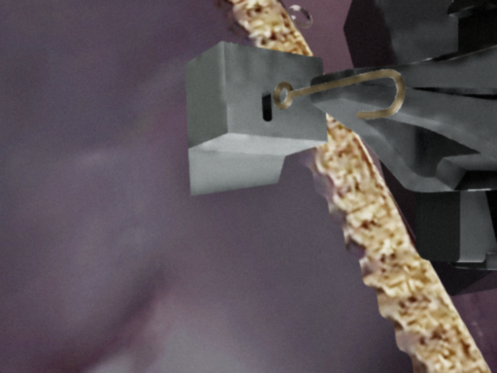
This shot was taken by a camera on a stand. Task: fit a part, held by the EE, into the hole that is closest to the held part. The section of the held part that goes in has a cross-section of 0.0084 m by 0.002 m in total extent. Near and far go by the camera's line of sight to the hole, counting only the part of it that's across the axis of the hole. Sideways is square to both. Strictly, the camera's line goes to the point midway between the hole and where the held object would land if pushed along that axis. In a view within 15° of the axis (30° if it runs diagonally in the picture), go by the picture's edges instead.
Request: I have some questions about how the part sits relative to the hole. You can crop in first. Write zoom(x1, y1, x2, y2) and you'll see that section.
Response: zoom(250, 30, 360, 140)
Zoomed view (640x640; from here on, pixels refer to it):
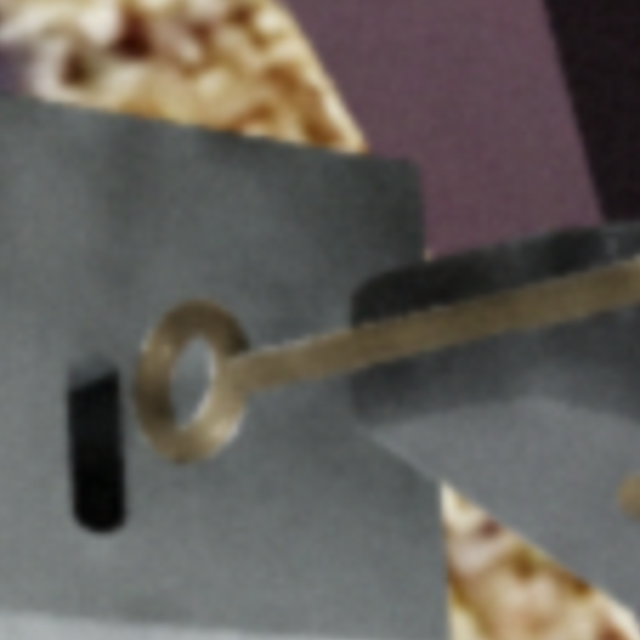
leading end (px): (139, 389)
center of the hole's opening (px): (95, 441)
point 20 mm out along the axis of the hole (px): (328, 342)
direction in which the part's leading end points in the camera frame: [-0.59, 0.00, 0.81]
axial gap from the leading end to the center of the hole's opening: 6.6 mm
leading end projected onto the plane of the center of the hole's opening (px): (67, 421)

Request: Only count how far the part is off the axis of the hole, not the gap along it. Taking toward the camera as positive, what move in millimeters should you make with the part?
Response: -1.1 mm

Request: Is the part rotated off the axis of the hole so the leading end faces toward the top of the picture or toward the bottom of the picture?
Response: up

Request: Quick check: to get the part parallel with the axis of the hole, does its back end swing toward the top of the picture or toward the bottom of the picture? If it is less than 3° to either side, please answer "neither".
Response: up
